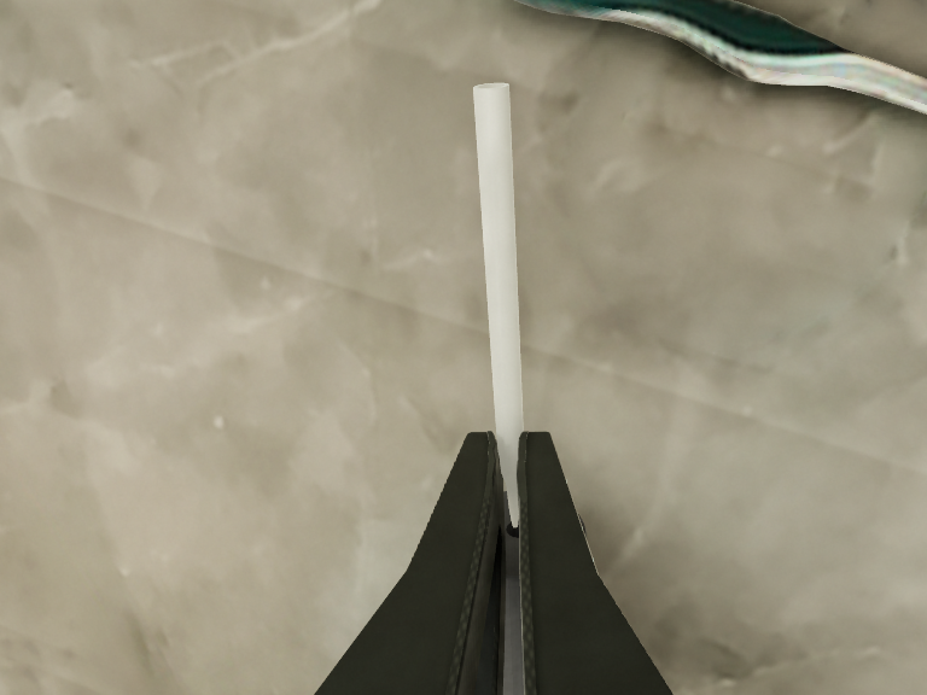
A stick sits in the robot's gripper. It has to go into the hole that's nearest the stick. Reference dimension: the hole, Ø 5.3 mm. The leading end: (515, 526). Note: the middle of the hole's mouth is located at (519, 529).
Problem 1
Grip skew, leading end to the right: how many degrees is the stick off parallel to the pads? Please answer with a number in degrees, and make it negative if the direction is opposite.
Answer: -1

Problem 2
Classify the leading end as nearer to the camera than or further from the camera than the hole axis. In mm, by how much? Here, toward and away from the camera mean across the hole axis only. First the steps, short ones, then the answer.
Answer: Leading end at (515, 526), hole at (519, 529)
Gap along the axis ≈ 8.2 mm
Pushed straight in, it lands at (516, 561)
Its miss has a component of 32.3 px nearer to the camera
Scale that way ≈ 3.42 px/mm
Offset = 32.3 / 3.42 = 9.4 mm
Final answer: nearer, 9.4 mm

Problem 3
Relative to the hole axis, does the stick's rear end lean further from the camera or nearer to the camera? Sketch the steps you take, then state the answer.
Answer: Leading end at (515, 526)
50 mm back along its center line: (501, 279)
If it were straight, that would be at (505, 266)
The difference has a component of 11.1 px nearer to the camera
At about 1.93 px/mm, that's 11.1 / 1.93 = 5.8 mm
Its rear end leans asin(5.8 / 50) = 7° that way, so its leading end points further from the camera
Final answer: nearer

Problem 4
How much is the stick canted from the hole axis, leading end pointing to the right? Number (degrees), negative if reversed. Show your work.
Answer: Leading end at (515, 526)
50 mm back along its center line: (501, 279)
If it were straight, that would be at (505, 266)
The difference has a component of 4.5 px to the left
At about 6.61 px/mm, that's 4.5 / 6.61 = 0.7 mm
Its rear end leans asin(0.7 / 50) = 1° that way, so its leading end points to the right
Final answer: 1

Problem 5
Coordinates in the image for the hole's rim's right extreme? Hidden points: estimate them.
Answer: (532, 528)

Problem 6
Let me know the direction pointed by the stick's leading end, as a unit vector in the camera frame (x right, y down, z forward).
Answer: [0.08, 0.87, 0.50]
